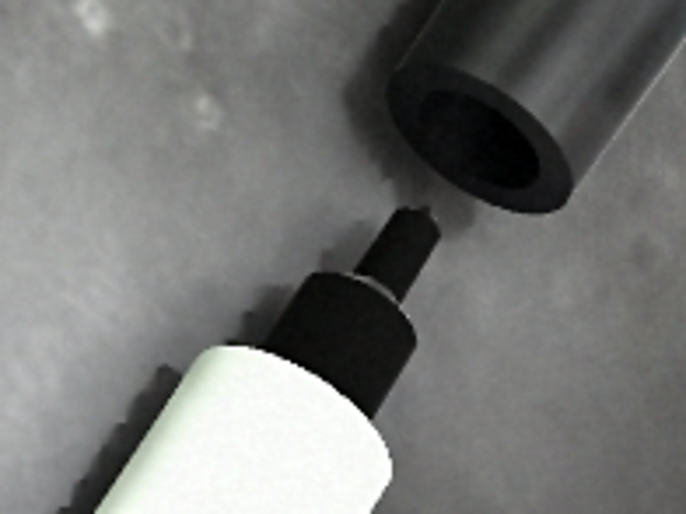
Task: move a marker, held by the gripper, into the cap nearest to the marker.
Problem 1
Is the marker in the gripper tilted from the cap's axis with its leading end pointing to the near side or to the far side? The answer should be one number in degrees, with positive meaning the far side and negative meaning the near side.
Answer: 3.5
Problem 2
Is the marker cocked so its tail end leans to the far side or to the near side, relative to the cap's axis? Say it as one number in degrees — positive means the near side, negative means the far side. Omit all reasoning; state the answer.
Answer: 3.5
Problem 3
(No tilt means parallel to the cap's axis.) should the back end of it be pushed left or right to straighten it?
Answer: left
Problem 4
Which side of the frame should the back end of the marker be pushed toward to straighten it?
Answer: Left
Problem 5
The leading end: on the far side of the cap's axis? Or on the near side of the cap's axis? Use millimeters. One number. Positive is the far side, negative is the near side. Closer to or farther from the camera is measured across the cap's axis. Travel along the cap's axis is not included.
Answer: 4
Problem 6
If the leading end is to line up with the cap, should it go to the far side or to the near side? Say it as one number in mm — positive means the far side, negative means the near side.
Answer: -4
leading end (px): (429, 206)
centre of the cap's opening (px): (478, 140)
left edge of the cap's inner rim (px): (419, 98)
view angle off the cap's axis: 61.1°
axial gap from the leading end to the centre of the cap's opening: 5 mm
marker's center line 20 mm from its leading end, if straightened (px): (284, 411)
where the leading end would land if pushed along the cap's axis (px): (463, 157)
